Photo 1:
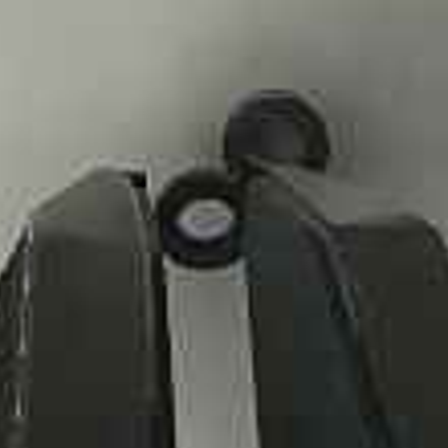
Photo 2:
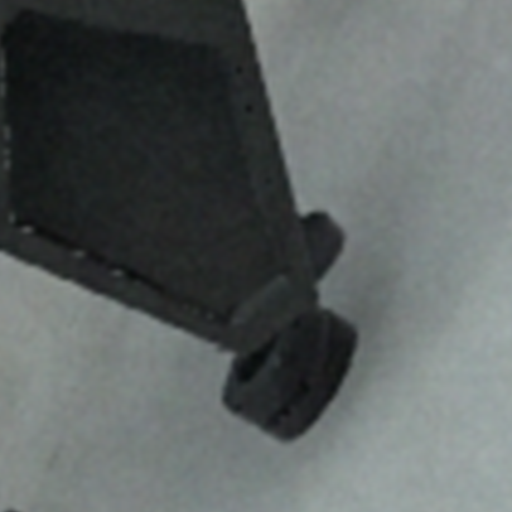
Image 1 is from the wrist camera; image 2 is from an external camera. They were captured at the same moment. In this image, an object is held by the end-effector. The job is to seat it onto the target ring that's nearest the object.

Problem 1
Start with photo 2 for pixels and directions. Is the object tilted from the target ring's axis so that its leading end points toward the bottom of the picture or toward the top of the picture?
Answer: down

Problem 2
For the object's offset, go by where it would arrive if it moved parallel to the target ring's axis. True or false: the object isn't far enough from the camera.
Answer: True

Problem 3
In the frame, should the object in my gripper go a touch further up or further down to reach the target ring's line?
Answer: down

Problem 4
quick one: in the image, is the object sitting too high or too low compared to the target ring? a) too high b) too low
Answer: a
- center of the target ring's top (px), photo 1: (276, 150)
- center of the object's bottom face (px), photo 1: (204, 214)
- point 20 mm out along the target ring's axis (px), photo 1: (297, 205)
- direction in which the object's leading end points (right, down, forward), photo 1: [0.01, -0.45, 0.89]
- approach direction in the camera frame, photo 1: [0.06, -0.21, 0.98]
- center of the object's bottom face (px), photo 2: (292, 284)
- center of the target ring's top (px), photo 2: (259, 349)
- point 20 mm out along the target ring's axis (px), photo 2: (3, 209)
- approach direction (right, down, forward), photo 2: [0.88, 0.47, 0.09]
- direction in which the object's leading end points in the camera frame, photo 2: [0.73, 0.68, 0.09]
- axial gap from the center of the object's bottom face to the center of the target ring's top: 2.3 mm
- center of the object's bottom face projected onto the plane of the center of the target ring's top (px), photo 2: (323, 301)
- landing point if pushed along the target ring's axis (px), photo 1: (204, 207)

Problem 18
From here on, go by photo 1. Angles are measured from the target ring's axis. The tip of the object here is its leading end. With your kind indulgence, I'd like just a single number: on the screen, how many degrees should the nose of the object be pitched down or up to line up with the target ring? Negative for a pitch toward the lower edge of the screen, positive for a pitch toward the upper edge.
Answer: -15°

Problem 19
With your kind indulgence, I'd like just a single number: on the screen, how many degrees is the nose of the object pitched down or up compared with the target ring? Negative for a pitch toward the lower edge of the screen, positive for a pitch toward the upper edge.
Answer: +15°
